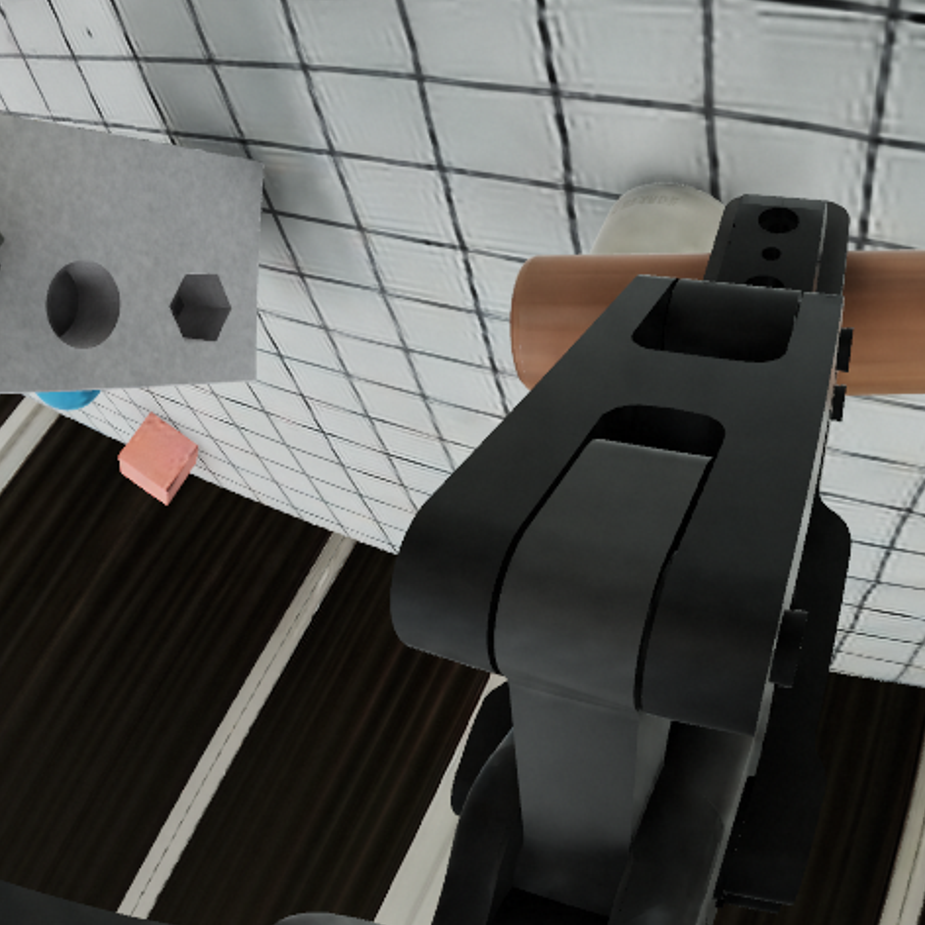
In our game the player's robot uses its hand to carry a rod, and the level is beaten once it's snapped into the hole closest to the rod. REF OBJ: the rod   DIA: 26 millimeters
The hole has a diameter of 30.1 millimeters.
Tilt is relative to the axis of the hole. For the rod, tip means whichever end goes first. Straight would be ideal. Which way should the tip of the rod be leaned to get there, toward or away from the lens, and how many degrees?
Away from the lens, 15°
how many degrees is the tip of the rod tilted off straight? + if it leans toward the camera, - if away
+15°
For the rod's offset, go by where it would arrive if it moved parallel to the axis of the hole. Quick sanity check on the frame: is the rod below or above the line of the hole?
Above
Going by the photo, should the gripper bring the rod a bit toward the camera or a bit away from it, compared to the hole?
A bit away from the camera, 3 mm.
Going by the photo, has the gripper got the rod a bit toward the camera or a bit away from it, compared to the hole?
A bit toward the camera, 3 mm.
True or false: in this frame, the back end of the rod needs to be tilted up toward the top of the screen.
False
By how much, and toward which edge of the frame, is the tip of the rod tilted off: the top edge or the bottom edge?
2° toward the bottom edge
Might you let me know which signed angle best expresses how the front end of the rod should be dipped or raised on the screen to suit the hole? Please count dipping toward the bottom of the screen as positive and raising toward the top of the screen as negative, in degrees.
-2°
